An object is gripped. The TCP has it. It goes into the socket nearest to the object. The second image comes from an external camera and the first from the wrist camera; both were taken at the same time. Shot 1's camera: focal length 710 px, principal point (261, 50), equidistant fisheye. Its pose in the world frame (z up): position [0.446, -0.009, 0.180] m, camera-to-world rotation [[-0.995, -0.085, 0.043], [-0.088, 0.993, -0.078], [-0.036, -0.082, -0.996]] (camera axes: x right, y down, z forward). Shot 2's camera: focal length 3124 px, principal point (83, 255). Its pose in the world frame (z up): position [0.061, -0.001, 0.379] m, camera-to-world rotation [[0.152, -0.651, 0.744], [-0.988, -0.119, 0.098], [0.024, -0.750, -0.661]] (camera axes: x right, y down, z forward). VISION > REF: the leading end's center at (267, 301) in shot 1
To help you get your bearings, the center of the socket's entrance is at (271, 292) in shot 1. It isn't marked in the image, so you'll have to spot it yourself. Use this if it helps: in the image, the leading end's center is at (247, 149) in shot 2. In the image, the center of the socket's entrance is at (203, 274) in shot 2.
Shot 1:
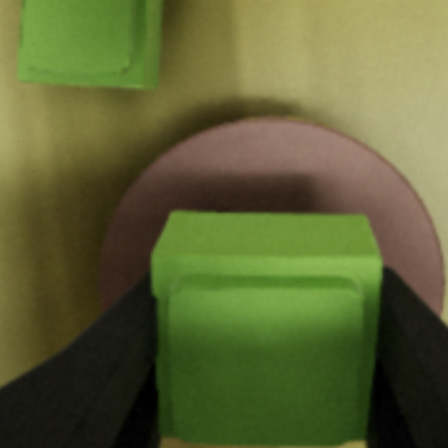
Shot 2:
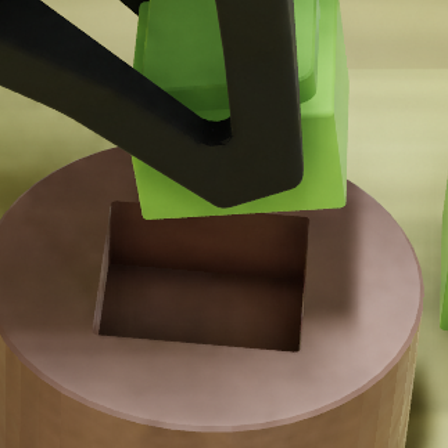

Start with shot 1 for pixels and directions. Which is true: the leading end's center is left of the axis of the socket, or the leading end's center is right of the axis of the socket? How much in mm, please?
0.0 mm
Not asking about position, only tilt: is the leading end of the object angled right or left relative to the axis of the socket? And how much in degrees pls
0.6 degrees left
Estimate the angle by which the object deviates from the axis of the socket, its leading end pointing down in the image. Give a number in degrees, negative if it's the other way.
-10.1
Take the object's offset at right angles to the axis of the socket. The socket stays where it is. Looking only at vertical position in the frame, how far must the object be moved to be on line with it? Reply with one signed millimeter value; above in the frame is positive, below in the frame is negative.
-5.8 mm
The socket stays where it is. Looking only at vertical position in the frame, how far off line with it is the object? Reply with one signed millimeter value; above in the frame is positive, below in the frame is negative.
+5.8 mm
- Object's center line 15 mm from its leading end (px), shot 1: (265, 343)
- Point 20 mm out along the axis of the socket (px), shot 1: (268, 320)
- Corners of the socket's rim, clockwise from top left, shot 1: (191, 209), (356, 215), (347, 369), (188, 362)
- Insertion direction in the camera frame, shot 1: [0.04, 0.08, 1.00]
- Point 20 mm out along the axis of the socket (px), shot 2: (209, 182)
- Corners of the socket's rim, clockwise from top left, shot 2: (111, 200), (310, 217), (300, 352), (91, 334)
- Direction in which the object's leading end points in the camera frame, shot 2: [0.15, 0.74, 0.65]
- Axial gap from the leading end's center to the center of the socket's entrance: 27.2 mm
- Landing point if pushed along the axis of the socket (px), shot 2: (238, 276)
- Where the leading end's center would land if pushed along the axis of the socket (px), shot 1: (271, 265)
